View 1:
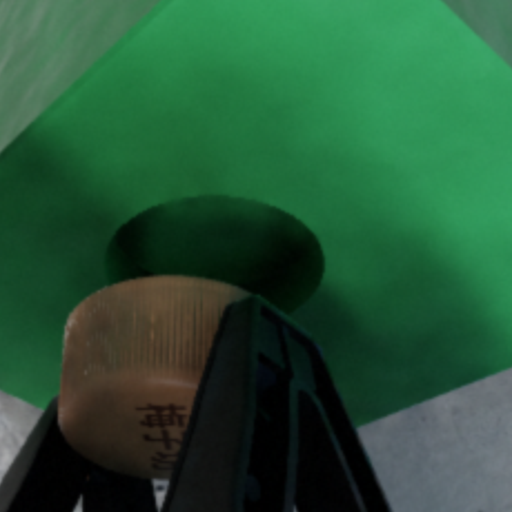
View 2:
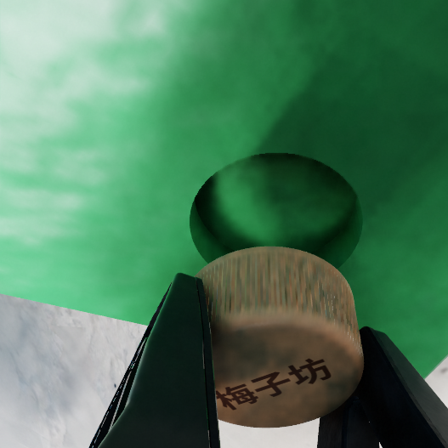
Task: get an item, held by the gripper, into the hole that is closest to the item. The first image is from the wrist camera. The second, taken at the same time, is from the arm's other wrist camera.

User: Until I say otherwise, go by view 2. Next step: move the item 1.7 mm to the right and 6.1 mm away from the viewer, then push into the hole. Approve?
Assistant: No. That move goes the wrong way. Move the item 1.7 mm to the right and 6.1 mm toward the viewer. Then slide it straight in.
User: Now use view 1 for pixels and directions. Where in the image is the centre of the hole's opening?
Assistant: [212, 270]
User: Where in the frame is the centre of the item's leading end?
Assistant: [174, 339]
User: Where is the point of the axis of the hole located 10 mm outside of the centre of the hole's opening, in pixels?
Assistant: [210, 325]
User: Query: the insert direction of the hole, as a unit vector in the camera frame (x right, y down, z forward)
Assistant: [0.10, -0.84, 0.53]
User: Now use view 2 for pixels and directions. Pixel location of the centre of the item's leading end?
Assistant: [268, 311]
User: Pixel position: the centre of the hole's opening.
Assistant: [276, 229]
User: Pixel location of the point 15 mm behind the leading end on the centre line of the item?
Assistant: [270, 381]
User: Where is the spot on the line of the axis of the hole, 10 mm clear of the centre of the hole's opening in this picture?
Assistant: [277, 265]
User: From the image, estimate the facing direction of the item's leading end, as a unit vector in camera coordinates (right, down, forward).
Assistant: [-0.05, -0.71, 0.70]
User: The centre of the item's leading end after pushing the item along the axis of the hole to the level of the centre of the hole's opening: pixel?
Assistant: [268, 253]
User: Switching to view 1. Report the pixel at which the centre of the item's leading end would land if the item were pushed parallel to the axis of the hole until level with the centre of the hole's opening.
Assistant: [178, 253]
